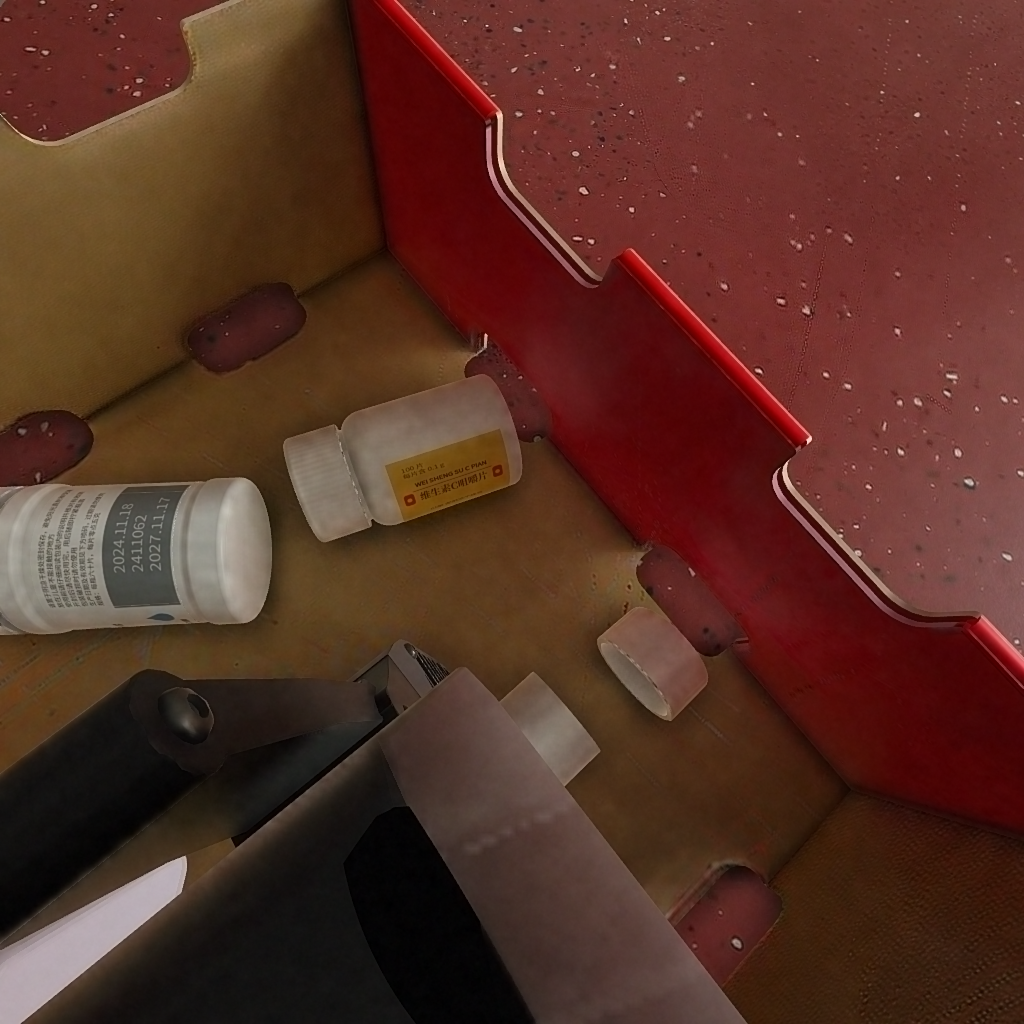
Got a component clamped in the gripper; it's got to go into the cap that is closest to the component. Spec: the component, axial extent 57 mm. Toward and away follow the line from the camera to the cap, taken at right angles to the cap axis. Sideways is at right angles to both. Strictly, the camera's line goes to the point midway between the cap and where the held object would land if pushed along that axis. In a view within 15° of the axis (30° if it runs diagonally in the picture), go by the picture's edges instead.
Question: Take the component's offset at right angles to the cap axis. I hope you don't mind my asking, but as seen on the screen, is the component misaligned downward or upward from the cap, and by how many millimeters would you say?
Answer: Upward, 5.8 mm
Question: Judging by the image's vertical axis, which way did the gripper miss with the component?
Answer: Up
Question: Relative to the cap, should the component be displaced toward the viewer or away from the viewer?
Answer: Away from the viewer
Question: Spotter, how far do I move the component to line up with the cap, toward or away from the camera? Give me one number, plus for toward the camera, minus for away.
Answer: -14.1 mm
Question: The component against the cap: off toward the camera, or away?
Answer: toward the camera
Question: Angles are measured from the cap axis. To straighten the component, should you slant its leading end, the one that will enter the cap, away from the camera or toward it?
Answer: away
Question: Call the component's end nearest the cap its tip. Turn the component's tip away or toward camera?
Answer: away
